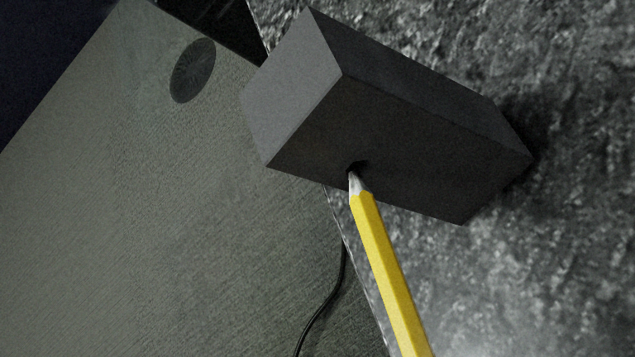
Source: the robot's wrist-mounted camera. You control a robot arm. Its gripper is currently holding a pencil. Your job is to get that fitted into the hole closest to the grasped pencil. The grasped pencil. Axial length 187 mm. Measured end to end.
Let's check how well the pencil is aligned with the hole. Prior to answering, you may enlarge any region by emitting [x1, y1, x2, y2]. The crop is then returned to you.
[300, 150, 440, 290]
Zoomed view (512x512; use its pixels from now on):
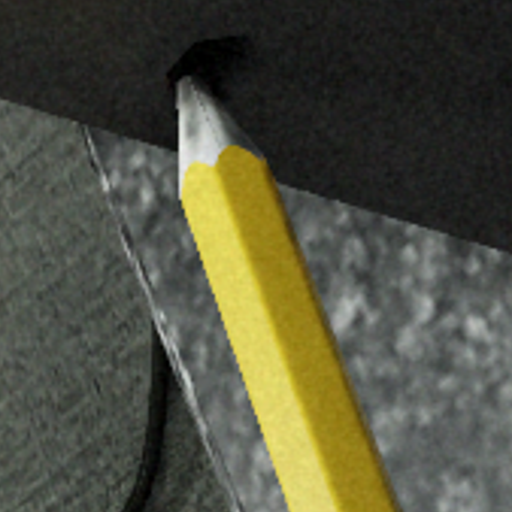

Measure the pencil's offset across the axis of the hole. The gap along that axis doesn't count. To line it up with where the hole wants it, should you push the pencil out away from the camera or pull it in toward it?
Push out
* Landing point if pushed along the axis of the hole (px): (183, 68)

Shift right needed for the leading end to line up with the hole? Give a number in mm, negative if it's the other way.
2.1
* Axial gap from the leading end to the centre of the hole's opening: 1.2 mm
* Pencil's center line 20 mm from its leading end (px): (260, 278)
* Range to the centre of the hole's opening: 19.6 cm

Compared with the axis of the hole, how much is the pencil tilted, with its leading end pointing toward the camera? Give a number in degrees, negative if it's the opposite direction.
-1
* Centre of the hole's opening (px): (213, 71)
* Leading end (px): (187, 79)
